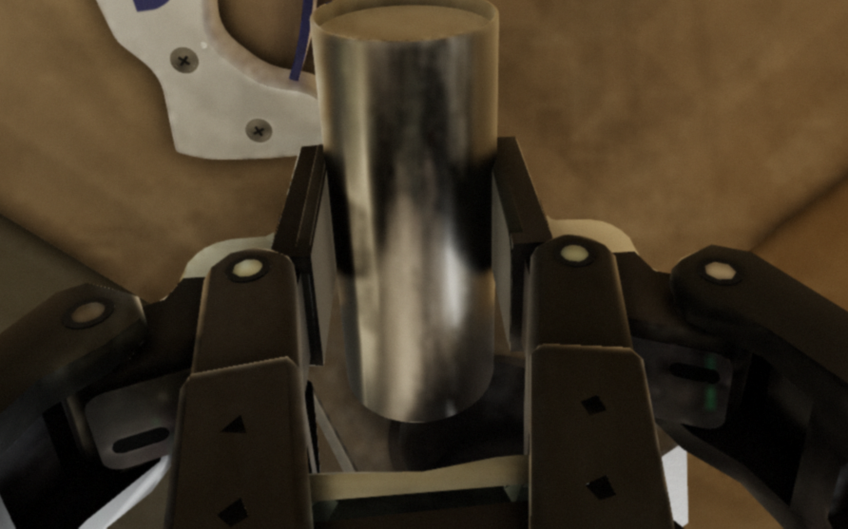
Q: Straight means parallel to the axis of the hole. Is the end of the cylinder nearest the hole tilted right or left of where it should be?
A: left
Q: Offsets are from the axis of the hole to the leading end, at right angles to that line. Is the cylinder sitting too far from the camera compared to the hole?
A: Yes
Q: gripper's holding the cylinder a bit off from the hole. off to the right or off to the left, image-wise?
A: to the left
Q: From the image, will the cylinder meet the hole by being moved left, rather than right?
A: No
